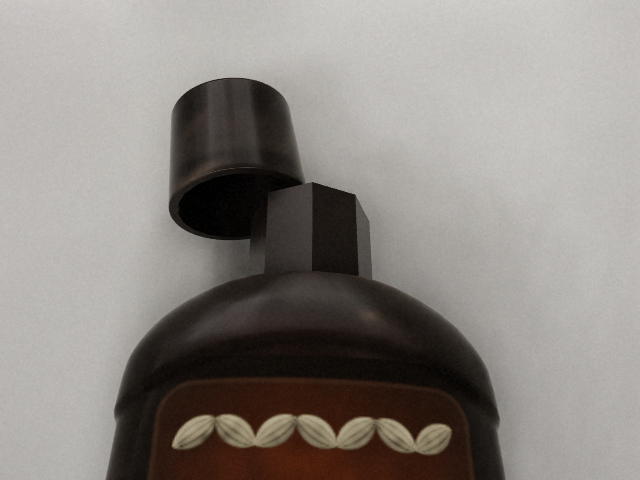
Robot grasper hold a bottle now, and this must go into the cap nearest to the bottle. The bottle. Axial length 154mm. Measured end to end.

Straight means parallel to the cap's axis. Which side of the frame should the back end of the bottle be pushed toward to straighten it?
Right

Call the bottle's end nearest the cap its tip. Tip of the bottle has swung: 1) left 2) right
2

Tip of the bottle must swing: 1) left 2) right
1

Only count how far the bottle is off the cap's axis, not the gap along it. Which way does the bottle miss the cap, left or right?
right

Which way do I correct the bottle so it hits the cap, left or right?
left

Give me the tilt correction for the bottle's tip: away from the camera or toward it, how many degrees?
Toward the camera, 8°
